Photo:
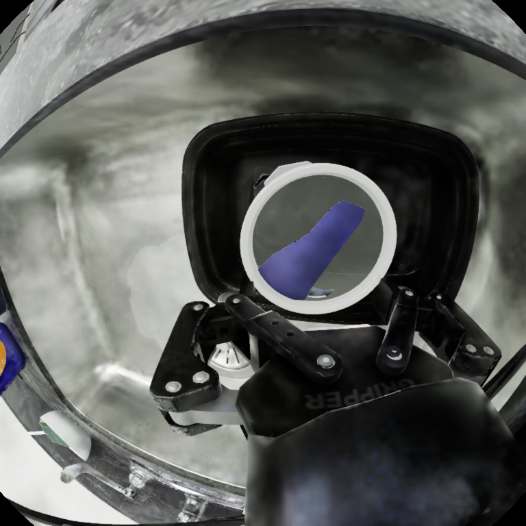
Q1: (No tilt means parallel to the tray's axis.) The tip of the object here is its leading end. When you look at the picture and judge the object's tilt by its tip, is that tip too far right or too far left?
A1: The tip is too far left.

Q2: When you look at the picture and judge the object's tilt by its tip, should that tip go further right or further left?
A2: The tip should go further right.

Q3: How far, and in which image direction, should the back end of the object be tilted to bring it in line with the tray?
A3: 12.3° to the left

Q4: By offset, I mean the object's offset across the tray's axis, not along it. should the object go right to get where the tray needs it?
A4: yes

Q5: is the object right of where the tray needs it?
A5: no

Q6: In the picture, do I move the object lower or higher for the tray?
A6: Move it higher in the picture.

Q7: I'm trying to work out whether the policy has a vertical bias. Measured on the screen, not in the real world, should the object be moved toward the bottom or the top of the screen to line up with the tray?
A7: Top

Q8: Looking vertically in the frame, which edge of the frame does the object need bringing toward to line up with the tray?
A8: The top edge

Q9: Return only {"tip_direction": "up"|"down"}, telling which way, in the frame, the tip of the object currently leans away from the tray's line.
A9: {"tip_direction": "up"}

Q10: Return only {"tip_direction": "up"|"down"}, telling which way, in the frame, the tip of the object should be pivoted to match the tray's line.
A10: {"tip_direction": "down"}

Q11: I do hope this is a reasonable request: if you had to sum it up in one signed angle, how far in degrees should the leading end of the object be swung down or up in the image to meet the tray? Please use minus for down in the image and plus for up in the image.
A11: -4.1°
